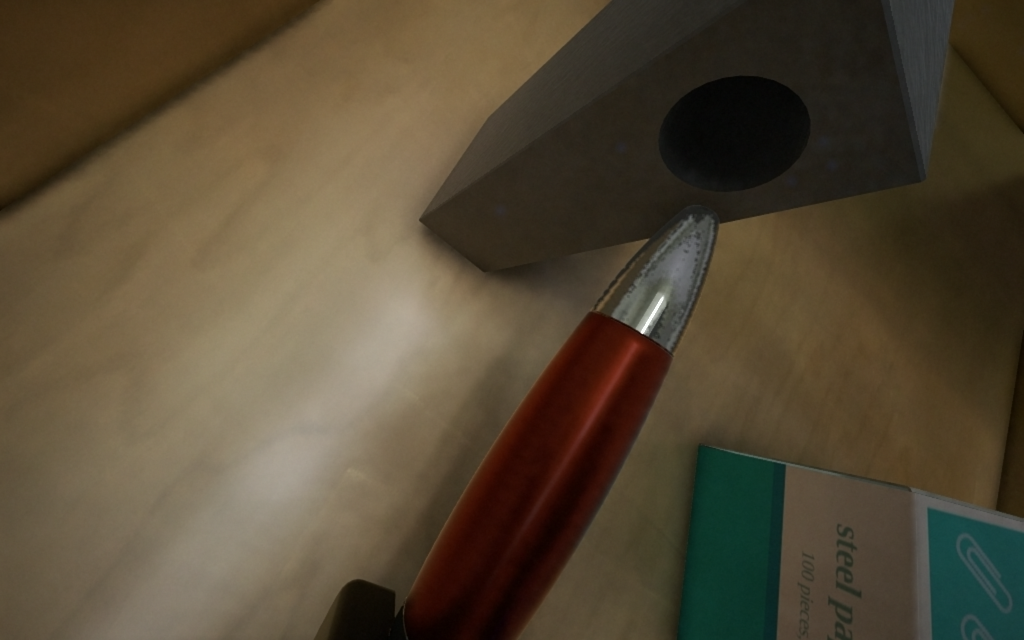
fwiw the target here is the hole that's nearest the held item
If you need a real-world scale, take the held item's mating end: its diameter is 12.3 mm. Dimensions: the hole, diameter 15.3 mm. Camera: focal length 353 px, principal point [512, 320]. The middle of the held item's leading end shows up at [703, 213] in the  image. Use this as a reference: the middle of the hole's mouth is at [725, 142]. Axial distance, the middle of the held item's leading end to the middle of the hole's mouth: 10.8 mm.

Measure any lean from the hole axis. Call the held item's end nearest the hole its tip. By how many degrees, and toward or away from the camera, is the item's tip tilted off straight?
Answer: 15 degrees, toward the camera.

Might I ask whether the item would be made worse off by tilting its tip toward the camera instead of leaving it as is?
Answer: Yes

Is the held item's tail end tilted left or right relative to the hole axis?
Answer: Left

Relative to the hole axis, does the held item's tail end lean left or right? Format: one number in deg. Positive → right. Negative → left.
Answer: -10
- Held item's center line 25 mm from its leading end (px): [580, 411]
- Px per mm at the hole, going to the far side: 7.8
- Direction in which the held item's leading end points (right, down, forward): [0.52, -0.85, -0.02]
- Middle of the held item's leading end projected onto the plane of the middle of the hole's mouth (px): [730, 142]
